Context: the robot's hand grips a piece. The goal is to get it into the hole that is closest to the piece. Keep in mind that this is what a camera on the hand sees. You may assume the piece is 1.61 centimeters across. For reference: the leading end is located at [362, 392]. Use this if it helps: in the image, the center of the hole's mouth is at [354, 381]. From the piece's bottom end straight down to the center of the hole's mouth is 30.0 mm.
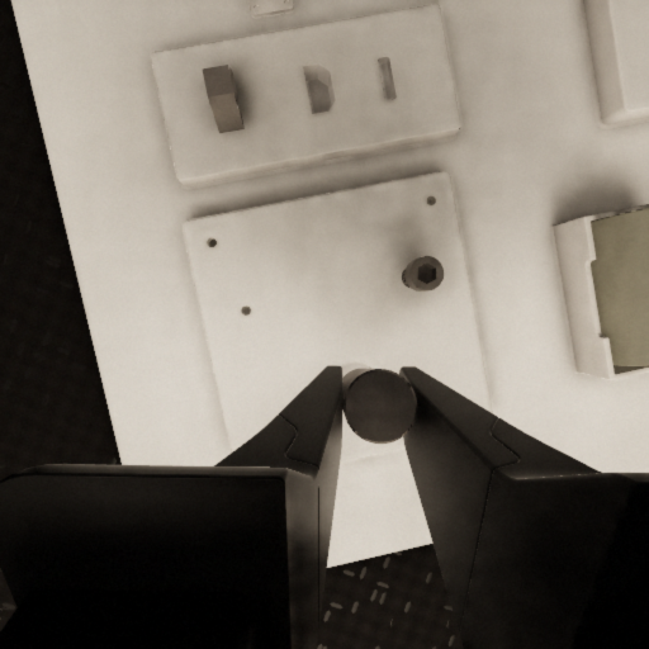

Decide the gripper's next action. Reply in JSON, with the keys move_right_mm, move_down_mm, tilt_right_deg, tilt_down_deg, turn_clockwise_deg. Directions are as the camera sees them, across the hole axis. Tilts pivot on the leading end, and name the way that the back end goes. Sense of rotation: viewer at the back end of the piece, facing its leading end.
{"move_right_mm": 1.5, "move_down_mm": 2.2, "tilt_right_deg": 4, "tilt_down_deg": 9, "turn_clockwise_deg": 0}
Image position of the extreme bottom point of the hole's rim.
[354, 402]
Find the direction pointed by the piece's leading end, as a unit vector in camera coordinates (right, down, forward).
[0.01, 0.10, 0.99]
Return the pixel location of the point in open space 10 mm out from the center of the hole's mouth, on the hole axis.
[358, 386]
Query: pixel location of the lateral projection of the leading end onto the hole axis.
[366, 398]
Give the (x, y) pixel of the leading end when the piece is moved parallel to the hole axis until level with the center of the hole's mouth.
[351, 376]
